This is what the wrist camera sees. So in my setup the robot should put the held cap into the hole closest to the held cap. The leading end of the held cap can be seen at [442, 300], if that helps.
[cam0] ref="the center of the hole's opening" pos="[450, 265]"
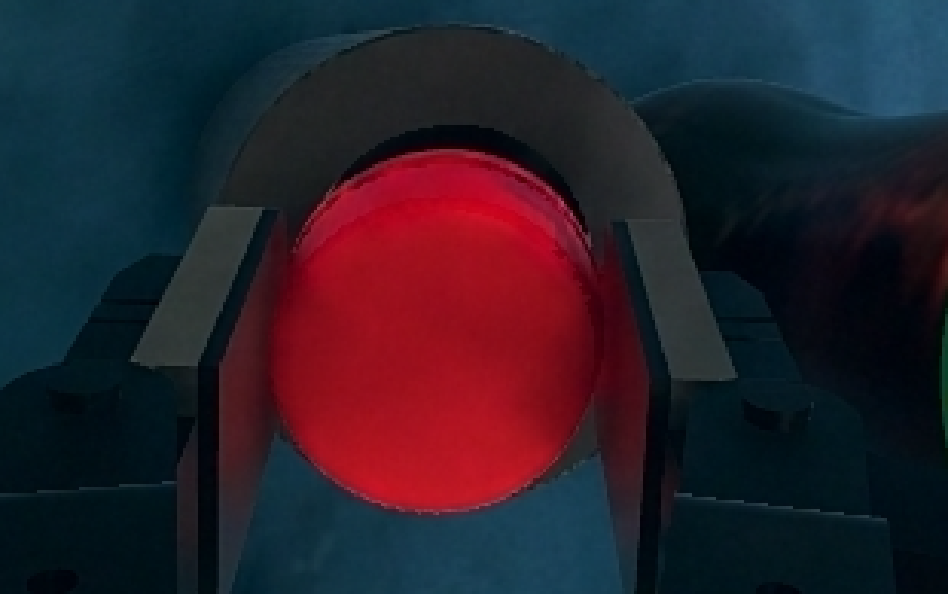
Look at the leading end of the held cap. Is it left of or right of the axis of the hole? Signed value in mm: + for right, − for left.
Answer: -0.1

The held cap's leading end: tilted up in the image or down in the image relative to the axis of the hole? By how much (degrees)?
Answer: 10.0° up

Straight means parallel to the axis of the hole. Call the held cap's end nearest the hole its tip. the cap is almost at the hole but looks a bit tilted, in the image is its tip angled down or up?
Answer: its tip is angled up.
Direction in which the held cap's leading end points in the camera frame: [-0.06, -0.16, 0.98]

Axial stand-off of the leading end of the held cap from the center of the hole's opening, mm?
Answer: Can't tell exactly from nearly end-on: roughly 5 to 24 mm. A side view would help.
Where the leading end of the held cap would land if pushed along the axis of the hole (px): [449, 267]
